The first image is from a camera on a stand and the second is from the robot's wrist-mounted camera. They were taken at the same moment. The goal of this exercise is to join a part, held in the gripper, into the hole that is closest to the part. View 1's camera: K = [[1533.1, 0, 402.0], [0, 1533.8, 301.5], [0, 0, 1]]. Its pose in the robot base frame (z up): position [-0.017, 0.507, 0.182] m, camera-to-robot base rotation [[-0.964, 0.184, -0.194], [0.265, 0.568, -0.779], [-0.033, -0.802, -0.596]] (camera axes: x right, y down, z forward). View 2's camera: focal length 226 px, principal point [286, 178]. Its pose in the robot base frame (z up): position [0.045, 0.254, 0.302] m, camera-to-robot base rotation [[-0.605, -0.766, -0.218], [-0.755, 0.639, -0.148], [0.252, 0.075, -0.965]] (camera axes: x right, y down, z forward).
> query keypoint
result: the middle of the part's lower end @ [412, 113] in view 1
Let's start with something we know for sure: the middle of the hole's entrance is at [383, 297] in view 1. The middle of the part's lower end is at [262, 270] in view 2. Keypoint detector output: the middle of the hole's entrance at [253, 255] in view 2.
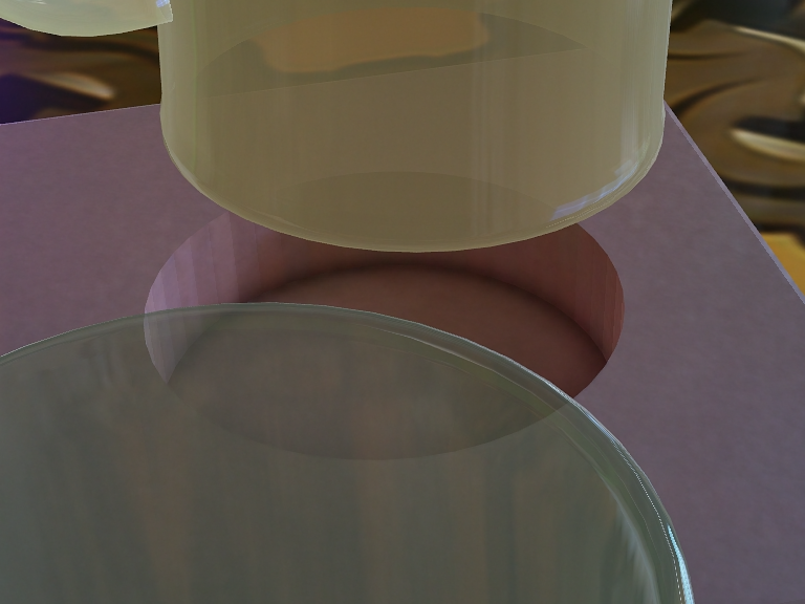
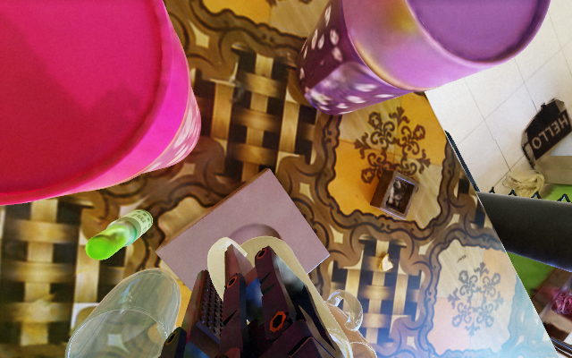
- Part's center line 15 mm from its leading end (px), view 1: [413, 27]
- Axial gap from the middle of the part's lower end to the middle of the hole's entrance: 3.35 cm
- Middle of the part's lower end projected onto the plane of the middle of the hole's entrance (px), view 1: [418, 284]
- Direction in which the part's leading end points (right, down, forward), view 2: [-0.27, -0.11, 0.96]
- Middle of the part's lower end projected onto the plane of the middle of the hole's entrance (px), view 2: [258, 257]
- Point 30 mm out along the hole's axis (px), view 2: [256, 265]
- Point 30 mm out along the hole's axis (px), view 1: [376, 145]

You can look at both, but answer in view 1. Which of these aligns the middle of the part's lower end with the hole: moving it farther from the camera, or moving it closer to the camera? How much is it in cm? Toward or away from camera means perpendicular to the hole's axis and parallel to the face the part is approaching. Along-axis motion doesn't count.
Closer, 0.33 cm

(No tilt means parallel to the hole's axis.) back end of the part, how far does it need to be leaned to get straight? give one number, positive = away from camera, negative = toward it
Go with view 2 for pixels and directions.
-2°

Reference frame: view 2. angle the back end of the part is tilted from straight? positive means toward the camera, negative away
-2°

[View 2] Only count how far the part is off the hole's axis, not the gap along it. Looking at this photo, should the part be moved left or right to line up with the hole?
It should be moved left.
